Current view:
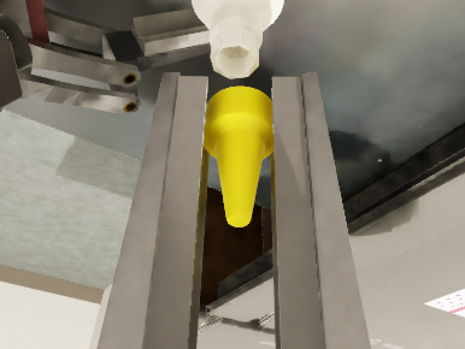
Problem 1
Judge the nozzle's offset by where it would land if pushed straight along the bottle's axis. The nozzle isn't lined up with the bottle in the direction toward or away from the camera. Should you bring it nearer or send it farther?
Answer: Nearer

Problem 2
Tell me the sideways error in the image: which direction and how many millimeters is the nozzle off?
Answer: Right, 2 mm

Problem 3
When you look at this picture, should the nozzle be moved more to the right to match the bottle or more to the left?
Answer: left

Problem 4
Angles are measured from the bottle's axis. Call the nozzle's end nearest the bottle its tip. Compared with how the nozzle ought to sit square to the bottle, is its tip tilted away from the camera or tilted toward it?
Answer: Away from the camera

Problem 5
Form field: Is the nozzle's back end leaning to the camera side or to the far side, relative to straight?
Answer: The back end leans 4° to the camera side.

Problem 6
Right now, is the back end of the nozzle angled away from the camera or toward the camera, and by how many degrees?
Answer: Toward the camera, 4 degrees
